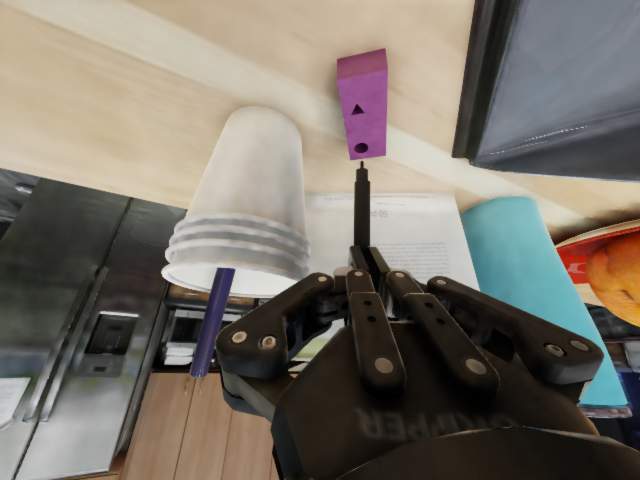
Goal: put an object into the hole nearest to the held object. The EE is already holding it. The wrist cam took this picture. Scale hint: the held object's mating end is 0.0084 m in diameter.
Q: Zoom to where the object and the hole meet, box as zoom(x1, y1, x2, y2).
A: zoom(320, 110, 420, 210)
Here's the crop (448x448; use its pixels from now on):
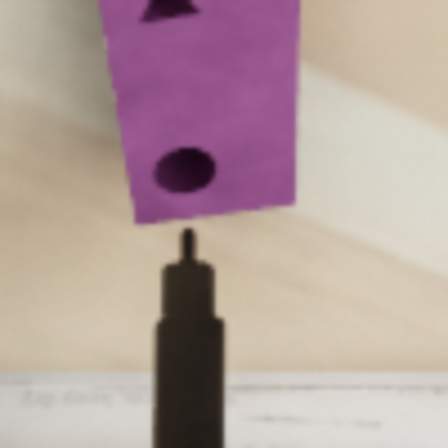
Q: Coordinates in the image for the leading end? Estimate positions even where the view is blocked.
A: (188, 228)
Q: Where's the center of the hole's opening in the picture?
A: (184, 171)
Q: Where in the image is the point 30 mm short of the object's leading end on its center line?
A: (187, 413)
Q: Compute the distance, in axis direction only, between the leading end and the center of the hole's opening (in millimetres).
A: 2.9 mm
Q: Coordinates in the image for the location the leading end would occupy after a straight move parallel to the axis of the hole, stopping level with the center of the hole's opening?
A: (187, 214)
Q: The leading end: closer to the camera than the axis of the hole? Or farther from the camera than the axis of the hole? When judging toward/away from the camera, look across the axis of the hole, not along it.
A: Farther
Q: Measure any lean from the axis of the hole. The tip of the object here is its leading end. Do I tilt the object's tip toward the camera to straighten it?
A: No.
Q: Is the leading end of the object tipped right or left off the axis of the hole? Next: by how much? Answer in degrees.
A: Right, 3°
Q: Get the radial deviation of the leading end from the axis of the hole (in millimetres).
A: 9.4 mm
